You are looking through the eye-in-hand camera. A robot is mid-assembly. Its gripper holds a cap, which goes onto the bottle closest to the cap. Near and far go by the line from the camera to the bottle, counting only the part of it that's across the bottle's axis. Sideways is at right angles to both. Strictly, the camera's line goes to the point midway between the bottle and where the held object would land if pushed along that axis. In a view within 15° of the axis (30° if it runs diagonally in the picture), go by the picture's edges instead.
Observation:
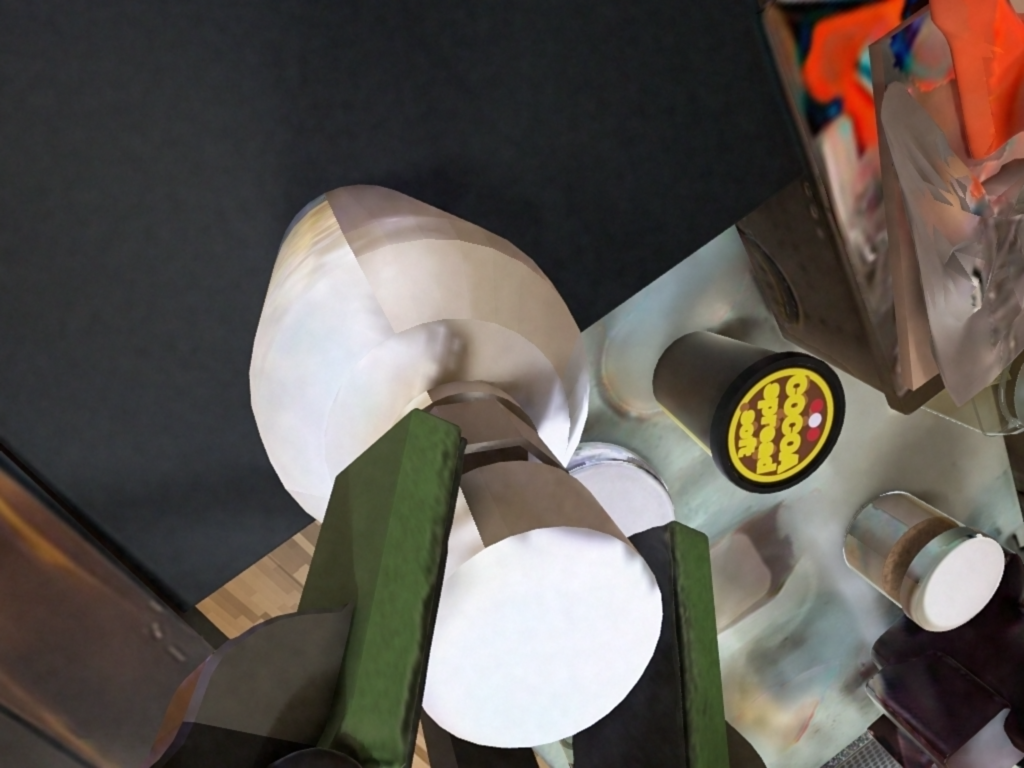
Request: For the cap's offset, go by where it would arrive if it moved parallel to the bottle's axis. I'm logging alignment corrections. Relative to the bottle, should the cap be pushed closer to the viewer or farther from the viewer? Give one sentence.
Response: It should be pushed closer to the viewer.
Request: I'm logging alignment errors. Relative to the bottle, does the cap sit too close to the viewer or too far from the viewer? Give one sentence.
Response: It sits too far from the viewer.
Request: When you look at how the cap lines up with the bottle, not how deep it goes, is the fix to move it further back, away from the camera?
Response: No
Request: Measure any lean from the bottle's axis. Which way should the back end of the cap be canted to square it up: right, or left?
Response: It should be canted right.
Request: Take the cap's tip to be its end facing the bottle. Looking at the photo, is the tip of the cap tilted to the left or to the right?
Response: To the right.
